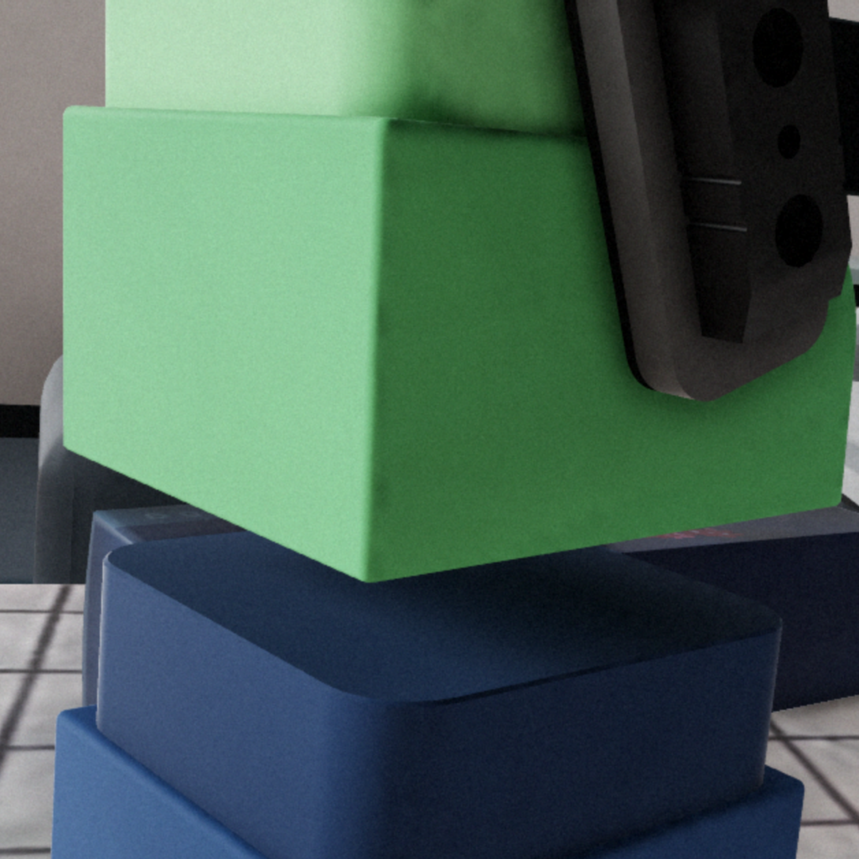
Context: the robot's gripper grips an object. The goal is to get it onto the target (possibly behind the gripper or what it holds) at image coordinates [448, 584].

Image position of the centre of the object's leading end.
[453, 476]

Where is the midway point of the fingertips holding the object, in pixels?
[512, 308]

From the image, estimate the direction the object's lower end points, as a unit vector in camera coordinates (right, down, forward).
[-0.07, 0.98, 0.17]

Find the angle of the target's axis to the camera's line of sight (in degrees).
74°

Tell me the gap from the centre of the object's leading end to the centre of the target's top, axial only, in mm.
13 mm

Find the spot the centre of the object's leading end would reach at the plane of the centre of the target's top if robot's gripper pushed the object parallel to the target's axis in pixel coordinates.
[444, 586]

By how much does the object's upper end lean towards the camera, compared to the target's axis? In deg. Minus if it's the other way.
0

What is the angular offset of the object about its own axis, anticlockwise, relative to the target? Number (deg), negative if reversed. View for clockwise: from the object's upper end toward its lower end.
-1

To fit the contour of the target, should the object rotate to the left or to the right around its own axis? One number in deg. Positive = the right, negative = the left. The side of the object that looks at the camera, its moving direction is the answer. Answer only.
1

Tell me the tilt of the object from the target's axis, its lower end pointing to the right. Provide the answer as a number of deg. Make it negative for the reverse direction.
2

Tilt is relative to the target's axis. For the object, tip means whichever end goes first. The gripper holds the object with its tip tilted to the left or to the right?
The tip is tilted to the right.

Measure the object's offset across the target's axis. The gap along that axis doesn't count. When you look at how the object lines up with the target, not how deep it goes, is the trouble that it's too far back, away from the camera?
No
